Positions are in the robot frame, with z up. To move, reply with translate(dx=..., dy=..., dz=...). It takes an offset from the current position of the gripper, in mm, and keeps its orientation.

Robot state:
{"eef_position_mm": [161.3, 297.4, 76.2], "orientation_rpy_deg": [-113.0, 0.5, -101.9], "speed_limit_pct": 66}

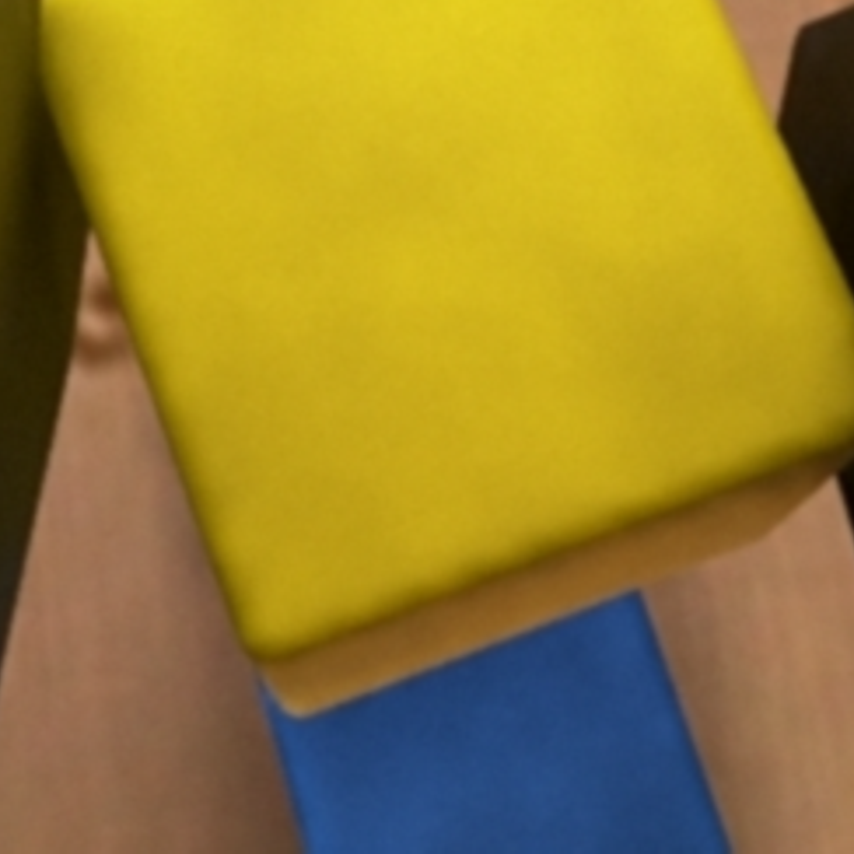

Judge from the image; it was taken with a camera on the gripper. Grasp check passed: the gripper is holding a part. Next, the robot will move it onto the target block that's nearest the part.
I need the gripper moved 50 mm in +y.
translate(dx=0.0, dy=50.0, dz=0.0)
